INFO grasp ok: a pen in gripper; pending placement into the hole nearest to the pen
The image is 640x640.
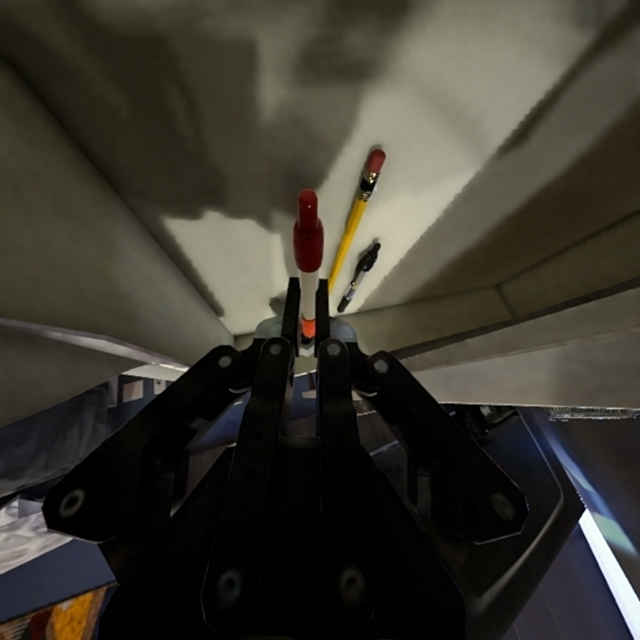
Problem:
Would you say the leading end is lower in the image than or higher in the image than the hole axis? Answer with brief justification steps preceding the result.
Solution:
Leading end at x=309, y=335, hole at x=305, y=338
Gap along the axis ≈ 2.8 mm
Pushed straight in, it lands at x=309, y=336
Its miss has a component of 2.2 px toward the top of the picture
Scale that way ≈ 1.0 px/mm
Offset = 2.2 / 1.0 = 2.2 mm
=> Higher

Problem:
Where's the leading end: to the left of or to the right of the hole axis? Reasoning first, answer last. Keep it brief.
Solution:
Leading end at x=309, y=335, hole at x=305, y=338
Gap along the axis ≈ 2.8 mm
Pushed straight in, it lands at x=309, y=336
Its miss has a component of 4.3 px to the right
Scale that way ≈ 1.03 px/mm
Offset = 4.3 / 1.03 = 4.2 mm
=> Right
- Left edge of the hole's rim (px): x=298, y=338
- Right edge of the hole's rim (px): x=312, y=338
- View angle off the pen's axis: 16°
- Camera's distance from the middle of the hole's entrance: 19.2 cm
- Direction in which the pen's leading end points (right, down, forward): [-0.05, 0.34, 0.94]
